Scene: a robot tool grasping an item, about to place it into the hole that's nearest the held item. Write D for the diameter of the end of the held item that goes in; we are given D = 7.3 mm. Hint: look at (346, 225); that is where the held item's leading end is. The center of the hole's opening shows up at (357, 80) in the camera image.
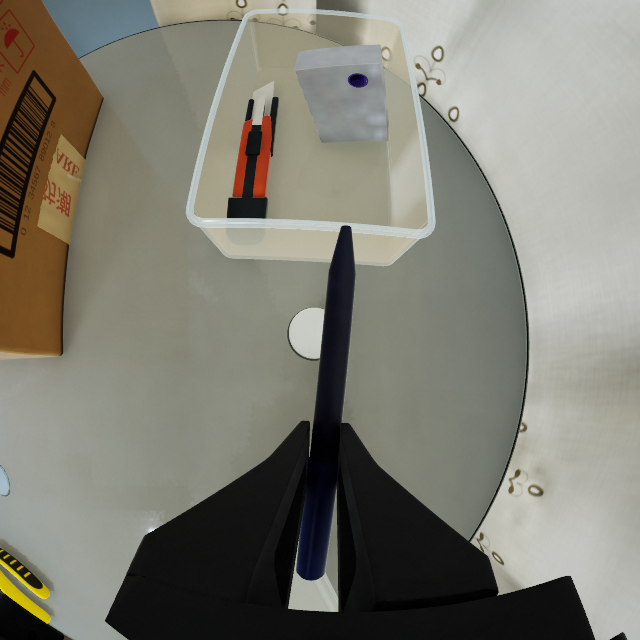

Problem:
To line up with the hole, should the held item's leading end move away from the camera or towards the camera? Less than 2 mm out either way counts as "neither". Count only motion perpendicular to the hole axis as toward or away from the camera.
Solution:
Away
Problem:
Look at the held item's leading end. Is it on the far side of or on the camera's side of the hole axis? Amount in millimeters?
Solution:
4.1 mm to the camera's side
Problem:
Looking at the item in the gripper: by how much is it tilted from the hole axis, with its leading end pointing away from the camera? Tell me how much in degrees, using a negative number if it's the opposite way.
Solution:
-1
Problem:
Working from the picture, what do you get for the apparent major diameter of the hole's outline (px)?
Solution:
18
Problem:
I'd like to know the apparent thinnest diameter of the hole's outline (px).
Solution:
12
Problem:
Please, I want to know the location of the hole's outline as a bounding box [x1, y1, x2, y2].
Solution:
[349, 74, 366, 86]
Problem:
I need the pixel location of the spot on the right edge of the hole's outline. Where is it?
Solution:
(366, 81)
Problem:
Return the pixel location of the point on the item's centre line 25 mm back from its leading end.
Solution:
(340, 290)
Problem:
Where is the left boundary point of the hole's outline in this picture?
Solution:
(349, 79)
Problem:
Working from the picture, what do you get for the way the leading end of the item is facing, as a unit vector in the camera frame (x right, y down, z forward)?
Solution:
[0.10, -0.99, 0.12]
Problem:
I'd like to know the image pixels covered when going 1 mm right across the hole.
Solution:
2.0
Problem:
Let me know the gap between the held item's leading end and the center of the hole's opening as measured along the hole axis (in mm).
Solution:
87.4
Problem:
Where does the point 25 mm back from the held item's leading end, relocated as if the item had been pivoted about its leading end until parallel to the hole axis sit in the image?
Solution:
(340, 289)
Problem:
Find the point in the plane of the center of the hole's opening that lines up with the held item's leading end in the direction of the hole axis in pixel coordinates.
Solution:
(358, 74)
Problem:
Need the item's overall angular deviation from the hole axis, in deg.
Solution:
1
